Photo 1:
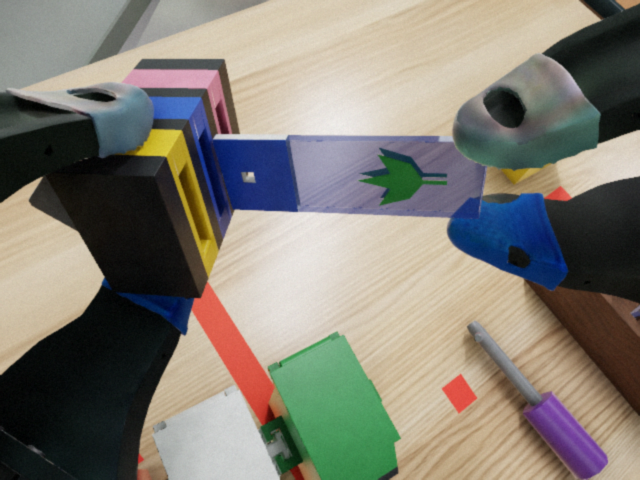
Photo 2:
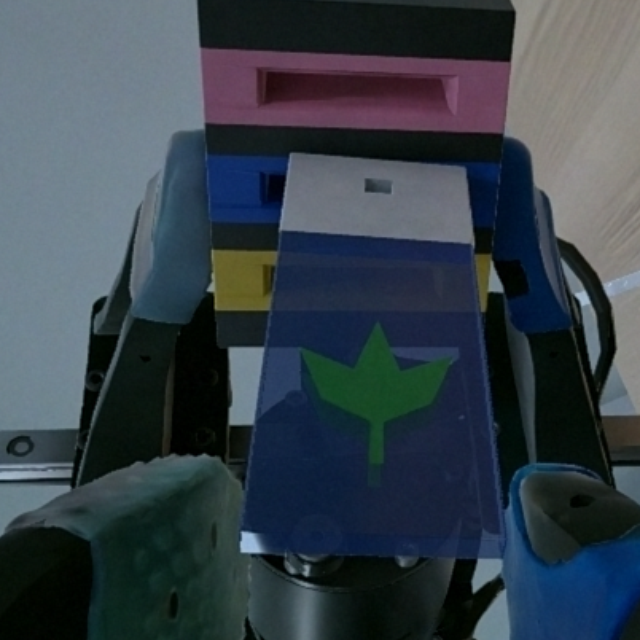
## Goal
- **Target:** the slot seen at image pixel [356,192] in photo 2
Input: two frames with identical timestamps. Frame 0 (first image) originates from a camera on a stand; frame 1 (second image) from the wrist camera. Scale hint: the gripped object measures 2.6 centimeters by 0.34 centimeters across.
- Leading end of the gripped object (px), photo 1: [224, 173]
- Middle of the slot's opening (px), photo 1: [213, 175]
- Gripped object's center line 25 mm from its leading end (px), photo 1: [303, 175]
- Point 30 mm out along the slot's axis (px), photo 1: [313, 178]
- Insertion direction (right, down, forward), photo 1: [-0.99, -0.05, 0.14]
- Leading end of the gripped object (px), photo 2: [378, 168]
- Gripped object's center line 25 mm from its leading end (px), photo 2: [377, 259]
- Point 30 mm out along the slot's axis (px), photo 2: [363, 295]
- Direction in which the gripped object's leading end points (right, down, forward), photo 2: [-0.09, -0.62, 0.78]
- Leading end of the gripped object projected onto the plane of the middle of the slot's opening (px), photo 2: [377, 164]
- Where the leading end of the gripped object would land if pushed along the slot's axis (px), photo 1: [219, 173]

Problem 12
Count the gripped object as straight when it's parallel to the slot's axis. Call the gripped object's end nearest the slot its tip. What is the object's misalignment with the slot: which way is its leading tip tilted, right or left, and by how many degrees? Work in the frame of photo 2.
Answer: Right, 3 degrees

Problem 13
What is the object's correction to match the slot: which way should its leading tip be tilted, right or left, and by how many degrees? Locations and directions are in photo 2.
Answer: Left, 3 degrees

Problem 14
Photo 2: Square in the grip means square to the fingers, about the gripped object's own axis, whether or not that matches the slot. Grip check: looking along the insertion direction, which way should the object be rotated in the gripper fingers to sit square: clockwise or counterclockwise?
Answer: Counterclockwise

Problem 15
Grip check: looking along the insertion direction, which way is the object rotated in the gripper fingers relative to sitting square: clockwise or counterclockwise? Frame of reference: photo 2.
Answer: Clockwise

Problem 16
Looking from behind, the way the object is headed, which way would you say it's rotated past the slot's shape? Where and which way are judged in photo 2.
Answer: Clockwise.

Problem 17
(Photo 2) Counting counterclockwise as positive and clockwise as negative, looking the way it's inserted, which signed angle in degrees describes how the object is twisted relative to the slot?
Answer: -2°

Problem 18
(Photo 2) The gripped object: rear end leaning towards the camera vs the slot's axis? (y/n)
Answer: No

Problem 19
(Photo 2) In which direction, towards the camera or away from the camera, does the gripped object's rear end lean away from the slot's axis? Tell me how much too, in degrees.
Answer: 3° away

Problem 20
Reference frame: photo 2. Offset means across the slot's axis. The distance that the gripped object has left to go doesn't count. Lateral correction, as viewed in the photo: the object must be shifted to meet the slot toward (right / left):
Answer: Left

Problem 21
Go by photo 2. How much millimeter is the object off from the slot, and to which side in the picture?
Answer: 4 mm to the right

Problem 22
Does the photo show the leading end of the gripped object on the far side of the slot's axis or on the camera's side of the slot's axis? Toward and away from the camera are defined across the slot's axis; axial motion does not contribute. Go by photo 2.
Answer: Camera's side

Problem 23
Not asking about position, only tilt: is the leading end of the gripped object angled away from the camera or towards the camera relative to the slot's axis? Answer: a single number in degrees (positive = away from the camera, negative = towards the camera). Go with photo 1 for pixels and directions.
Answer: 4

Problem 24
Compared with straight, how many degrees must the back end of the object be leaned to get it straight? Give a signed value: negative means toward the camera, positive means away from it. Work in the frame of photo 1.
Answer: +4°
